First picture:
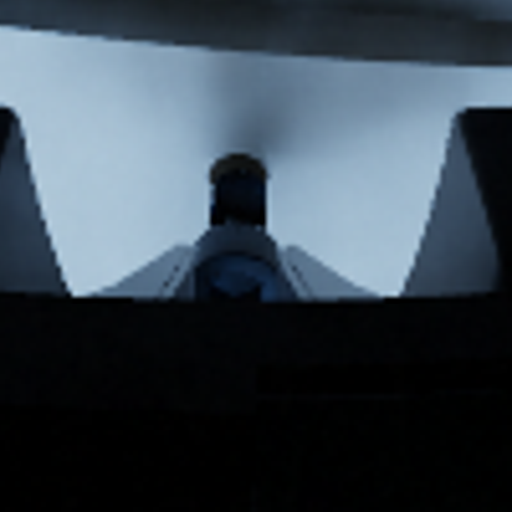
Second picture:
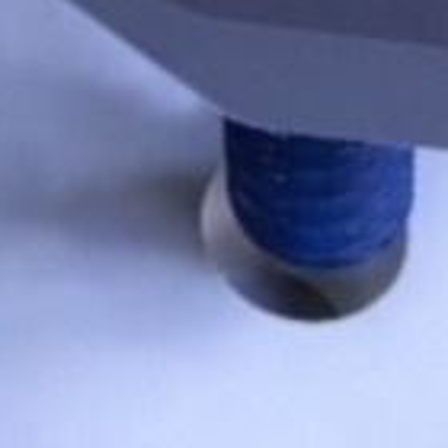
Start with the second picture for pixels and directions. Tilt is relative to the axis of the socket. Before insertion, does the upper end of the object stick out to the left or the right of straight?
left
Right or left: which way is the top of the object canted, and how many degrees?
Left, 10 degrees
